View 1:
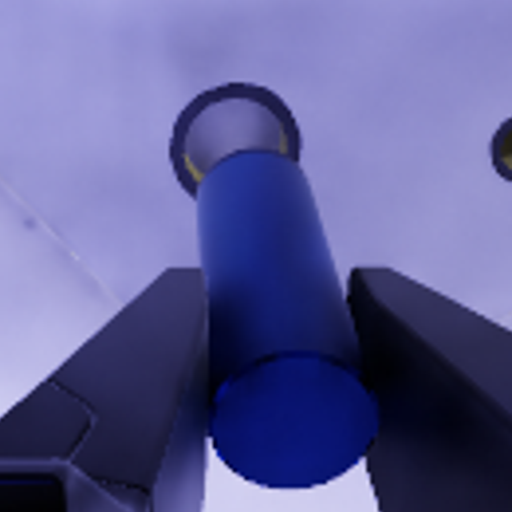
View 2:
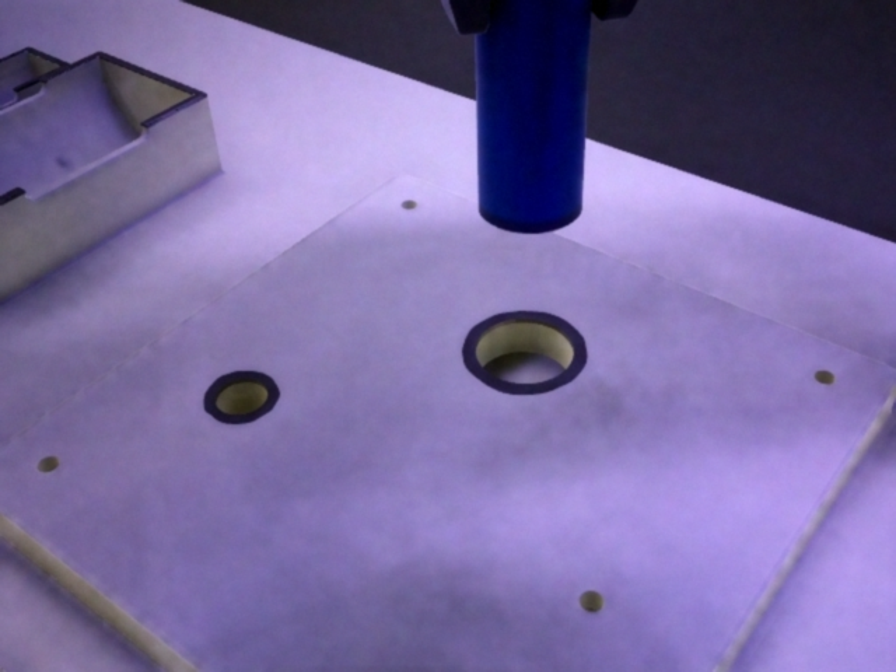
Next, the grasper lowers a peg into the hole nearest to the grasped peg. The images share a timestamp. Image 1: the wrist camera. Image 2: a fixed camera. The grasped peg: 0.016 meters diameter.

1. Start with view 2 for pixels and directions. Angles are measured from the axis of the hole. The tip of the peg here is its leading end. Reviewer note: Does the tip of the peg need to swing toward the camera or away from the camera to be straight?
The tip needs to swing 6° away from the camera.
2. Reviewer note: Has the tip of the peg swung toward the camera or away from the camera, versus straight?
The tip has swung 6° toward the camera.
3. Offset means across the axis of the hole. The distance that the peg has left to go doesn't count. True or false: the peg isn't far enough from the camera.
True
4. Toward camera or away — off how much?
1.6 mm toward the camera.
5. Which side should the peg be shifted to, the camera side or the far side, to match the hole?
The far side, 1.6 mm.
